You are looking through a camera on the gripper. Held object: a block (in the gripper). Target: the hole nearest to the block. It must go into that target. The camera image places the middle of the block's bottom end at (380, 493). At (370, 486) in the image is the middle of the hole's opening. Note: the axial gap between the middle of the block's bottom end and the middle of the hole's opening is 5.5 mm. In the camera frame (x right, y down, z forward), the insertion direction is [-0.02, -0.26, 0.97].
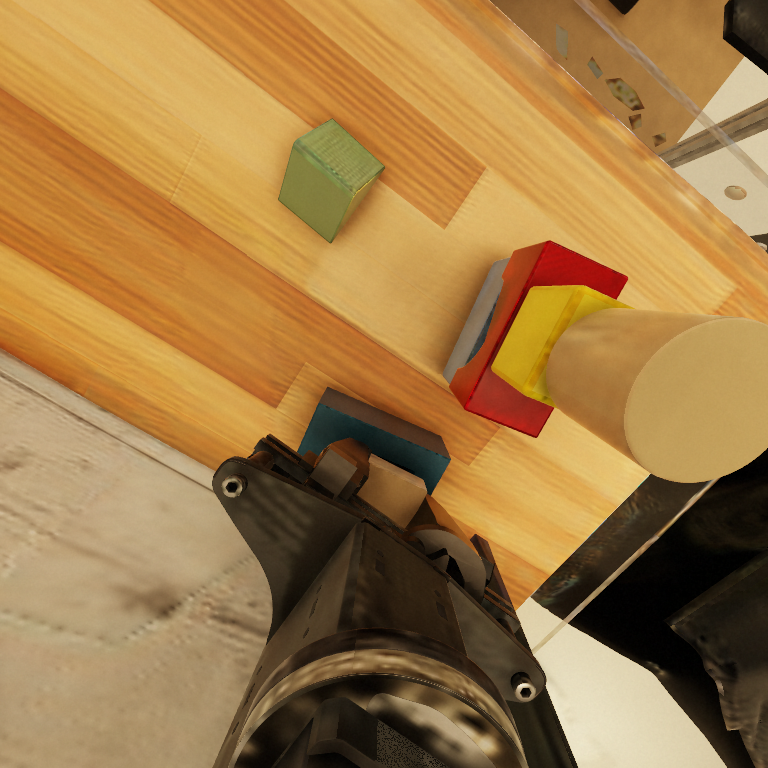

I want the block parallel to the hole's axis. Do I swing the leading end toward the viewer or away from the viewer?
Toward
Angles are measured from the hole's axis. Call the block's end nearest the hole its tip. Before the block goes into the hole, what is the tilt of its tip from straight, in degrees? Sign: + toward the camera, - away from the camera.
-11°
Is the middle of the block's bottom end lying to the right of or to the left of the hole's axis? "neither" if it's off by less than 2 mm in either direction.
Right
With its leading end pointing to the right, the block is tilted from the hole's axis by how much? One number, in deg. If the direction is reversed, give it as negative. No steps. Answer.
+2
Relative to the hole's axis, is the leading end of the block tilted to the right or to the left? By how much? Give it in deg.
Right, 2 degrees
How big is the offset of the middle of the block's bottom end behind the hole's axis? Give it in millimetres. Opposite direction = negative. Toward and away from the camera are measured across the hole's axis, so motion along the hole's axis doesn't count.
+0.3
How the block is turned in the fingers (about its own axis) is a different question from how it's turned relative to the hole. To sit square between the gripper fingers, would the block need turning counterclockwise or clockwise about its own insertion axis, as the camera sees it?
Clockwise
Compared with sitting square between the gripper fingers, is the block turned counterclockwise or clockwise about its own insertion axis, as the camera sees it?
Counterclockwise
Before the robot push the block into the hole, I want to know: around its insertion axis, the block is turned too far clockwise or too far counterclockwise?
Too far clockwise
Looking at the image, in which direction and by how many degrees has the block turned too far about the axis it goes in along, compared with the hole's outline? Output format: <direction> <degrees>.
clockwise 2
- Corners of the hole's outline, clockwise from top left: (353, 445), (415, 471), (387, 524), (326, 501)
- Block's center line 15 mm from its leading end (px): (380, 507)
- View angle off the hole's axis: 32 degrees
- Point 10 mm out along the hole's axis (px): (370, 498)
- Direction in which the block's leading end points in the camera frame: [0.01, -0.07, 1.00]
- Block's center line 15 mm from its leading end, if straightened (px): (381, 514)
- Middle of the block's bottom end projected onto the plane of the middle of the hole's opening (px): (380, 487)
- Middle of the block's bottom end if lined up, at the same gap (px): (370, 493)
